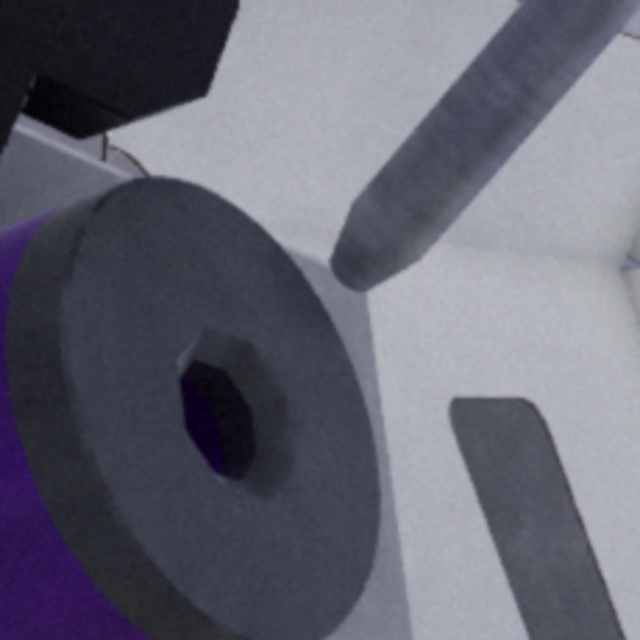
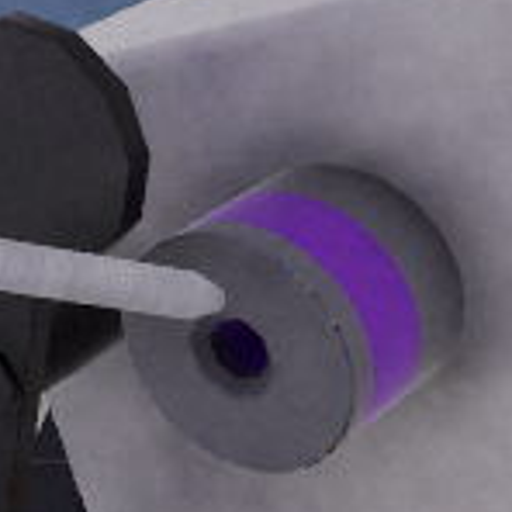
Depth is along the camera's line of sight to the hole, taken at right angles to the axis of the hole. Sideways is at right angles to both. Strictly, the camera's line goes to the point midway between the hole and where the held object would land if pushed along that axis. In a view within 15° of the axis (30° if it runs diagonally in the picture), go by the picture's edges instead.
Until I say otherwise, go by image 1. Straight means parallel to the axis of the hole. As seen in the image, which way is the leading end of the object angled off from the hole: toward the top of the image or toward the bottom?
bottom
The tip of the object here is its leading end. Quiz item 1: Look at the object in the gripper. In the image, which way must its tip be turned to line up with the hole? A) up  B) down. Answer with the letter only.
A
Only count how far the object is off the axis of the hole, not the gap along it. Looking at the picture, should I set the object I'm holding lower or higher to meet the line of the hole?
lower
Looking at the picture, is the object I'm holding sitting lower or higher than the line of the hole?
higher
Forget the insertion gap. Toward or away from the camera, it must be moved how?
Toward the camera
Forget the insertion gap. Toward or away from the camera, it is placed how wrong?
Too far away from the camera
